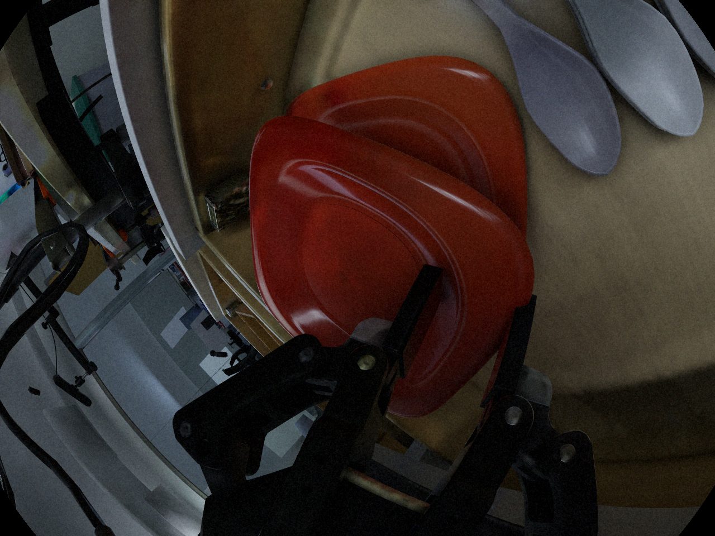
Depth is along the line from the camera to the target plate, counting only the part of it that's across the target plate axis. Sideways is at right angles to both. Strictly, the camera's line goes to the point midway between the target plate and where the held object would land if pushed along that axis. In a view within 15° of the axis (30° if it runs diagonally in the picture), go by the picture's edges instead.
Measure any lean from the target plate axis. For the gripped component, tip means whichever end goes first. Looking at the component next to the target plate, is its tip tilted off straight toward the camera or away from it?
Its tip is tilted off away from the camera.
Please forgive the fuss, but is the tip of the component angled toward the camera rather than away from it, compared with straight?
No
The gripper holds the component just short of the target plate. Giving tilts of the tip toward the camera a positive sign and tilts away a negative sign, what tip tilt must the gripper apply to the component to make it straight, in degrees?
+11°
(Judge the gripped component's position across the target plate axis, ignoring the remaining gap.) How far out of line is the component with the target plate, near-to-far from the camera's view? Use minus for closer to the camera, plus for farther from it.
+7.4 mm
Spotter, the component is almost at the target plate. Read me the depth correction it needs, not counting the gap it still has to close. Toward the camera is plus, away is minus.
+7.4 mm
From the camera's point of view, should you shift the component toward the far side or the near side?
The near side
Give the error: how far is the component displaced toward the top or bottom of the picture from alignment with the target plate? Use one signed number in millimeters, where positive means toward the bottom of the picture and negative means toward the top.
+15.6 mm
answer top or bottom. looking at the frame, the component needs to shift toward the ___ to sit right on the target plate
top
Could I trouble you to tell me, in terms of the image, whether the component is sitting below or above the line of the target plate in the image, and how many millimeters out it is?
Below, 15.6 mm
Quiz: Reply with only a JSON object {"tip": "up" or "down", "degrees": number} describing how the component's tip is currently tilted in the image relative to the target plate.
{"tip": "down", "degrees": 8}
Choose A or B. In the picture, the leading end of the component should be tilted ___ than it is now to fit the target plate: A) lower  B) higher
B
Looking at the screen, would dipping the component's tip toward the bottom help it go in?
No
